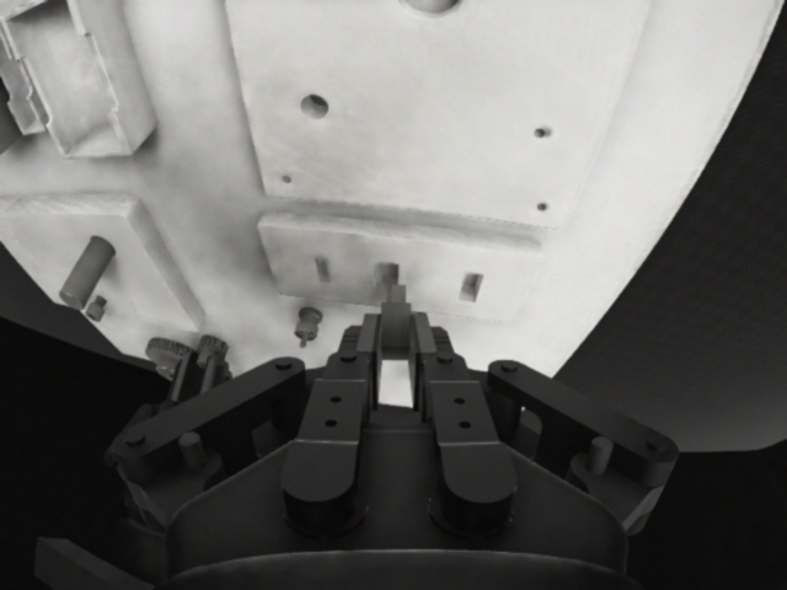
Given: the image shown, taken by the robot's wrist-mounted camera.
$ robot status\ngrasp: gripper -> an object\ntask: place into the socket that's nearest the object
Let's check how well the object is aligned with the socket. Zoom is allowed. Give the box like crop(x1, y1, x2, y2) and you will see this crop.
crop(320, 240, 460, 380)
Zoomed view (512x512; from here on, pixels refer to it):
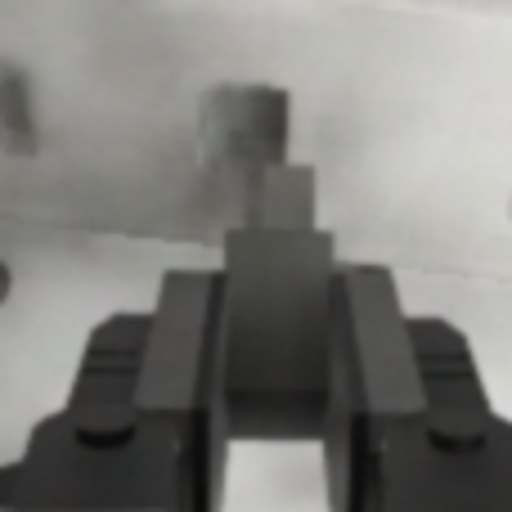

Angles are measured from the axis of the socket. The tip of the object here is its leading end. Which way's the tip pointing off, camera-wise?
Toward the camera.

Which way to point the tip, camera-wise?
Away from the camera.

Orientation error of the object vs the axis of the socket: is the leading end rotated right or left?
left

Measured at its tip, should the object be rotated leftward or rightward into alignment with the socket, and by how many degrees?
Rightward, 7°

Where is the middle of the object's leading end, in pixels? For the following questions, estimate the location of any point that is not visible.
[279, 194]

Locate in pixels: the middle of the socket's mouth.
[241, 138]

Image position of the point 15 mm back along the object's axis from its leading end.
[277, 316]

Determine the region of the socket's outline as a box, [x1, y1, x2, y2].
[197, 84, 288, 190]

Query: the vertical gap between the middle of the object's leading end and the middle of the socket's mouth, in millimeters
7.3

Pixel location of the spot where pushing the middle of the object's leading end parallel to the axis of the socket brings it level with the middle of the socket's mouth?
[286, 144]

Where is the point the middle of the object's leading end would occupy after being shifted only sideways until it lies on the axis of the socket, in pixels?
[233, 187]

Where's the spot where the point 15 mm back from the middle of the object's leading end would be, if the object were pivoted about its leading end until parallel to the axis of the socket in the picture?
[262, 304]
